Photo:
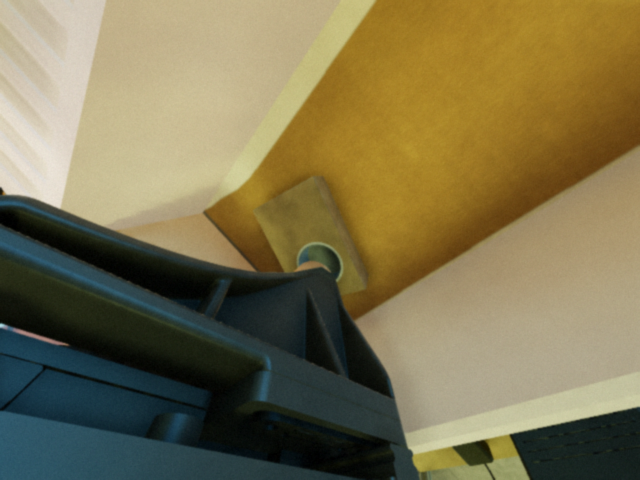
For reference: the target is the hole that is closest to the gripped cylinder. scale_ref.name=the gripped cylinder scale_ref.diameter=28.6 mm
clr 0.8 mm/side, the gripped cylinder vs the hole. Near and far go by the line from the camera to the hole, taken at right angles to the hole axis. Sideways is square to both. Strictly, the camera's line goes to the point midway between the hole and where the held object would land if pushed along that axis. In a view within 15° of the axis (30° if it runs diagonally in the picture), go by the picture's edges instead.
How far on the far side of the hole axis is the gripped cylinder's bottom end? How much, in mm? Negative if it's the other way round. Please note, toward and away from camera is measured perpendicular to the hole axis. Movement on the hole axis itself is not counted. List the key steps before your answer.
Leading end at (314, 280), hole at (319, 265)
Gap along the axis ≈ 1.4 mm
Pushed straight in, it lands at (315, 279)
Its miss has a component of 13.5 px further from the camera
Scale that way ≈ 1.23 px/mm
Offset = 13.5 / 1.23 = 11.0 mm
Answer: 11.0
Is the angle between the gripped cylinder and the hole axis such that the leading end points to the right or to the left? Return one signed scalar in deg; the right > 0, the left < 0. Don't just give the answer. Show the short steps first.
Leading end at (314, 280)
10 mm back along its center line: (309, 286)
If it were straight, that would be at (309, 287)
The difference has a component of 0.2 px to the left
At about 1.53 px/mm, that's 0.2 / 1.53 = 0.1 mm
Its rear end leans asin(0.1 / 10) = 1° that way, so its leading end points to the right
Answer: 1
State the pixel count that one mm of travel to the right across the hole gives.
1.5
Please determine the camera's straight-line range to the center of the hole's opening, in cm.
14.3 cm
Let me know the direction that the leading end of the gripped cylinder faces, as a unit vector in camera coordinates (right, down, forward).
[0.31, -0.27, 0.91]
